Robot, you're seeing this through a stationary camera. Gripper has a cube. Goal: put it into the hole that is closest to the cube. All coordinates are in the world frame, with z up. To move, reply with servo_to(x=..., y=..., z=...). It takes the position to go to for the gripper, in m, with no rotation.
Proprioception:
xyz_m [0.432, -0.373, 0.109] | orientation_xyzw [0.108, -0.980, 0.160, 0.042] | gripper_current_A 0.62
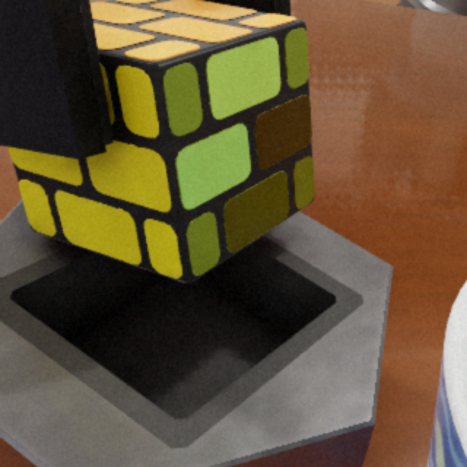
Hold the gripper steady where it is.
servo_to(x=0.432, y=-0.373, z=0.109)
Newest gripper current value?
0.62 A
